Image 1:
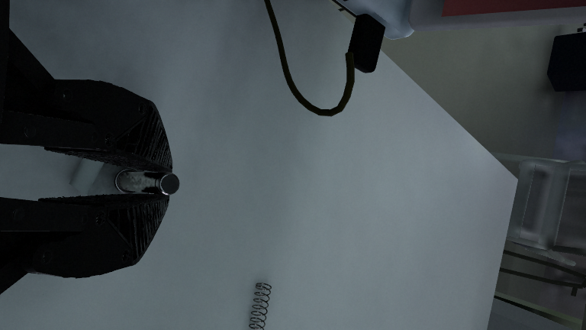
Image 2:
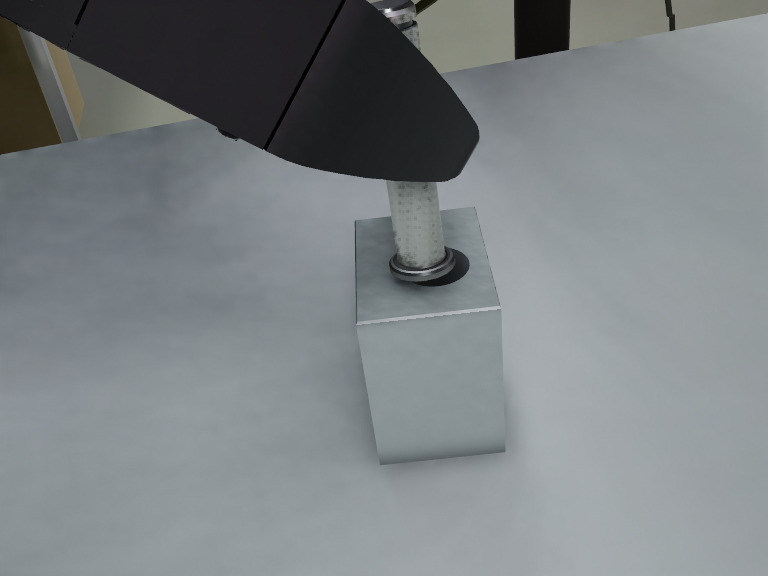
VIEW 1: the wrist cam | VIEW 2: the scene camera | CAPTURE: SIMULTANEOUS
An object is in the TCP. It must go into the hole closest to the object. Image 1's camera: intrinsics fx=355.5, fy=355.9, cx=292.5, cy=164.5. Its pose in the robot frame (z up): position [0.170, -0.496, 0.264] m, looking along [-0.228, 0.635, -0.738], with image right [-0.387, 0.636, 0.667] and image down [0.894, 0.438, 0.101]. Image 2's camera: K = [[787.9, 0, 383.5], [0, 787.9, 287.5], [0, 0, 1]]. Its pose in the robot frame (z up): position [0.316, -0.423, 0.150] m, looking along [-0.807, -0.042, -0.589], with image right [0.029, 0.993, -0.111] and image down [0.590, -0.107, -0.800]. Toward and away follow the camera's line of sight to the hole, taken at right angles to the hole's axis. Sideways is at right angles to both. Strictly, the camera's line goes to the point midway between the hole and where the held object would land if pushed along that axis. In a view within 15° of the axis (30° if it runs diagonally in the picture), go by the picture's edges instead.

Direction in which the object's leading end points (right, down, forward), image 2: [0.14, 0.86, 0.50]
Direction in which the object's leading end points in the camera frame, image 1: [-0.69, 0.01, 0.73]
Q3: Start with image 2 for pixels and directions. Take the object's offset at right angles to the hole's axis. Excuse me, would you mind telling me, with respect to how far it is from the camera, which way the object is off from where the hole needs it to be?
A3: Too near the camera
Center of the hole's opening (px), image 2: (435, 266)
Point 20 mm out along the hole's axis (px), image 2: (428, 190)
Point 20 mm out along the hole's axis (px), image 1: (144, 184)
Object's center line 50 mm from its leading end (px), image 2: (392, 43)
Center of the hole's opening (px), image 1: (132, 179)
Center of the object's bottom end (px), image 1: (127, 181)
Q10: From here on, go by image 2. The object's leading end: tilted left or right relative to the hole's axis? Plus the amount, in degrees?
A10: Right, 2°
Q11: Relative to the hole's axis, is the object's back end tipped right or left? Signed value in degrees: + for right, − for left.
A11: -2
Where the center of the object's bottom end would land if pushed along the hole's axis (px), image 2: (423, 272)
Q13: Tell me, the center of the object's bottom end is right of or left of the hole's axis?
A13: Left
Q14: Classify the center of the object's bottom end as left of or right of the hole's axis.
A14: Left
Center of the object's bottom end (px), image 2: (422, 265)
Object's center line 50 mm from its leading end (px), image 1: (163, 183)
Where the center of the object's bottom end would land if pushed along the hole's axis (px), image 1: (126, 180)
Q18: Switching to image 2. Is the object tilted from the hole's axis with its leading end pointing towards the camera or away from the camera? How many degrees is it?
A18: Towards, 6°
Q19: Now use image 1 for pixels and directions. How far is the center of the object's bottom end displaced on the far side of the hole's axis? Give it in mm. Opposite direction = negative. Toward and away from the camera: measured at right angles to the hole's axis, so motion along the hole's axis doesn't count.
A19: -3
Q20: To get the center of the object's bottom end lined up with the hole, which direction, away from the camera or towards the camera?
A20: Away
